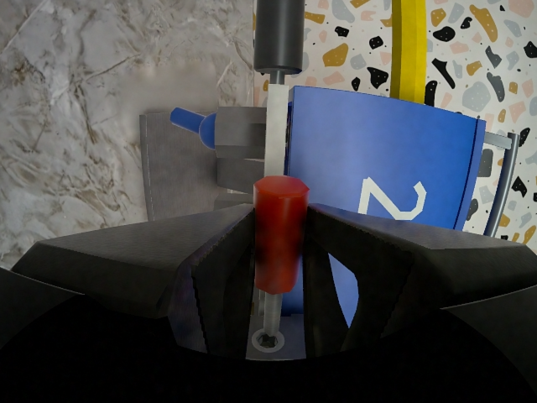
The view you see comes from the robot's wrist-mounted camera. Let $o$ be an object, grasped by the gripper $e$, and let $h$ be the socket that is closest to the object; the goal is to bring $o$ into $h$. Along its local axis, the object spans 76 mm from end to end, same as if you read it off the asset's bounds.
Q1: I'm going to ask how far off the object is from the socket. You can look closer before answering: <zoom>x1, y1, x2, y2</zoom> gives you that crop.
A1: <zoom>220, 280, 320, 380</zoom>
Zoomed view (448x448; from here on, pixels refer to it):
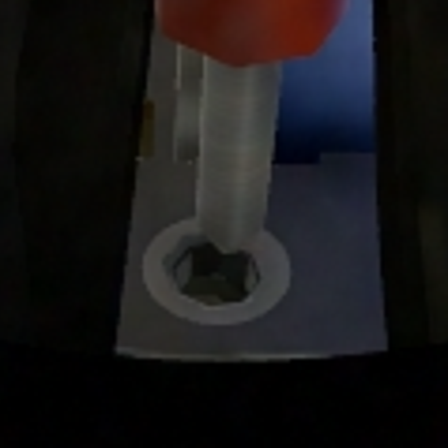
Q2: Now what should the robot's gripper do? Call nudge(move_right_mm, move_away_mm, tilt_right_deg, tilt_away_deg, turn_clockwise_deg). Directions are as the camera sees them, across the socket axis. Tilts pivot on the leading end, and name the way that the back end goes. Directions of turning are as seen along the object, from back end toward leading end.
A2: nudge(-1.0, 0.1, 0, 6, 0)
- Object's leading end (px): (228, 243)
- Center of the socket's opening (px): (216, 268)
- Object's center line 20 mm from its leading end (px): (237, 127)
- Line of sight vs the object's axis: 35°
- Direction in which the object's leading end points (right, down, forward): [-0.04, 0.90, 0.44]
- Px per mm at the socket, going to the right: 9.3
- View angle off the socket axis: 39°
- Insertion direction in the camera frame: [-0.05, 0.94, 0.35]
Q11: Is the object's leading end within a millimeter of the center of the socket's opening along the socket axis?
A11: No
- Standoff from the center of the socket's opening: 5 mm
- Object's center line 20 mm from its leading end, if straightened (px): (239, 112)
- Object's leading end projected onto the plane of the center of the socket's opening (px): (226, 269)
